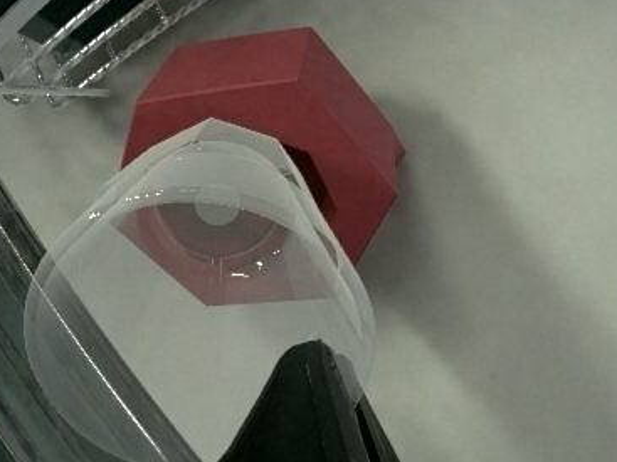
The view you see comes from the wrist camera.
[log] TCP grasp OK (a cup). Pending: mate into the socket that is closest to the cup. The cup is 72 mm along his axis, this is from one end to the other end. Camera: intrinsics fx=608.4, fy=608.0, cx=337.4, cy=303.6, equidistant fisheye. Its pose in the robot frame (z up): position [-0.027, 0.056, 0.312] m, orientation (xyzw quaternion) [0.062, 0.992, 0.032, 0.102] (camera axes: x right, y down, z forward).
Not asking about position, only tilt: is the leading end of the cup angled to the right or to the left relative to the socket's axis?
Left

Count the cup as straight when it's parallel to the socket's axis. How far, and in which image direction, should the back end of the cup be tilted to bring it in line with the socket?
4° to the left

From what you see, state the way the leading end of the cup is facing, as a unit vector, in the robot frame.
[0.22, -0.51, -0.83]

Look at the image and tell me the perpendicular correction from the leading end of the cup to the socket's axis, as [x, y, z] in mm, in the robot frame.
[-2.2, 8.5, -7.3]

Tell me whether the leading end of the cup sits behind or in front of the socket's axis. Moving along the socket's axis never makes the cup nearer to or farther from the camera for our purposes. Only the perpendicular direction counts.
In front

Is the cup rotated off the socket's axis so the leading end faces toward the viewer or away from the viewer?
Away

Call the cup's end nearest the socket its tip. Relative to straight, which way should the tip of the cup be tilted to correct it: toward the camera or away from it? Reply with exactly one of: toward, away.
toward
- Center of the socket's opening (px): (244, 208)
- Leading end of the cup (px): (218, 200)
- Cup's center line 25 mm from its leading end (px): (212, 240)
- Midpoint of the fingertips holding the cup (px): (348, 355)
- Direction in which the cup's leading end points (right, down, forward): [-0.11, -0.54, 0.83]
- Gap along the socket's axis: 10.6 mm
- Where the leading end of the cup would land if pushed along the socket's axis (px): (225, 179)
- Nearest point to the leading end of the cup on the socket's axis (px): (238, 230)
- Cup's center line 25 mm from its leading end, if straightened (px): (199, 257)
